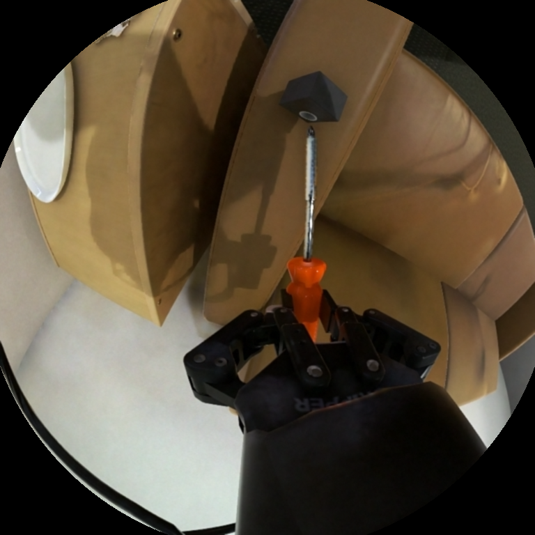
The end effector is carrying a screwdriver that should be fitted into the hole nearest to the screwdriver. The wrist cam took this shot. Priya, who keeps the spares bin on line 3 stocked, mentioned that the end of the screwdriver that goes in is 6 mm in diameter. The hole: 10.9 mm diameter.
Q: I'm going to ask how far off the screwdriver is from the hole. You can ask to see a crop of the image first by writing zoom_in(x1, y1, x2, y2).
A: zoom_in(250, 90, 350, 190)
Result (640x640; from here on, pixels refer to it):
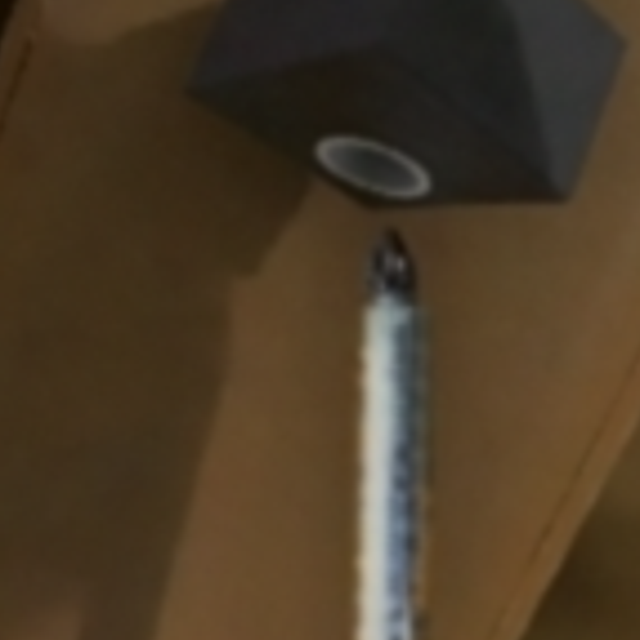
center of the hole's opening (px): x=373, y=167
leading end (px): x=390, y=228
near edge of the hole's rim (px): x=379, y=149
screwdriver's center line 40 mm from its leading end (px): x=391, y=551
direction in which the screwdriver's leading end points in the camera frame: [0.01, -0.94, -0.33]
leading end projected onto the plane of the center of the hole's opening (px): x=401, y=200
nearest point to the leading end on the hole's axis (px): x=361, y=196
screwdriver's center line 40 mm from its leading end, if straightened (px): x=273, y=528
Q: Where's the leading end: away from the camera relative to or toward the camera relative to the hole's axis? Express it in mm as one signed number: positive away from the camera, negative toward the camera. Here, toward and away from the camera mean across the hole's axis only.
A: 6.4
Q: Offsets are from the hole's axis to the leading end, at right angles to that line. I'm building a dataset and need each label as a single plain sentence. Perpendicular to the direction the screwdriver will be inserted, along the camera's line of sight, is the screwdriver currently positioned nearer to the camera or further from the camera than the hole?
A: It is positioned further from the camera.
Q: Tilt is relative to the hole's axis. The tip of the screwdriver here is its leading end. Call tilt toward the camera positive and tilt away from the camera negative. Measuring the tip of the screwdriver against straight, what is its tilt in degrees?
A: -2°
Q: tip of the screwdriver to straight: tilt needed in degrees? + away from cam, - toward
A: -2°
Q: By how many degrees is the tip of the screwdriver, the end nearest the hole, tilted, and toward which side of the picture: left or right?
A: 19° to the left
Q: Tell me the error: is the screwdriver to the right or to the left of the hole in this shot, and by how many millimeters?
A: To the right, 4.3 millimeters
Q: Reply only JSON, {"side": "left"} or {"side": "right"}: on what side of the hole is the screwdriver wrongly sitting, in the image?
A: {"side": "right"}
